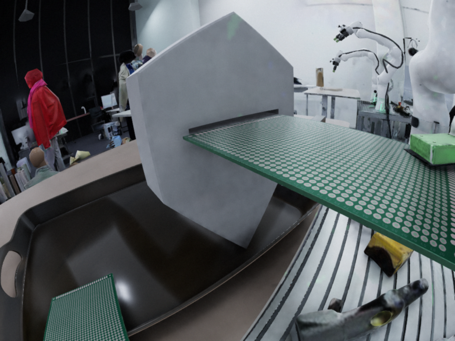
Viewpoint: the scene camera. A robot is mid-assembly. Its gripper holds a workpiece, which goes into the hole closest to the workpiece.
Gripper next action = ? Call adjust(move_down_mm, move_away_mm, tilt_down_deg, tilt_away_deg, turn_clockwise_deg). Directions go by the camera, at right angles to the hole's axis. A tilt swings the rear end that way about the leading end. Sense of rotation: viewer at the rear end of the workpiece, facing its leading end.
adjust(-3.1, 8.3, -1, 4, 0)
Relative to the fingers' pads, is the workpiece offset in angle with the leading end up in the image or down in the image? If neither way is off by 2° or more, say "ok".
up
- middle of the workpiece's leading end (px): [241, 123]
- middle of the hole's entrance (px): [241, 119]
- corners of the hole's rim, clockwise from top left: [188, 128], [278, 108], [278, 114], [189, 136]
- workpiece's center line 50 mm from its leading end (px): [308, 140]
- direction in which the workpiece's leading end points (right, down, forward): [-0.57, -0.31, 0.76]
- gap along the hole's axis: 9 mm
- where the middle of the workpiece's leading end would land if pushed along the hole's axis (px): [232, 122]
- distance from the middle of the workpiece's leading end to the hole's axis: 9 mm
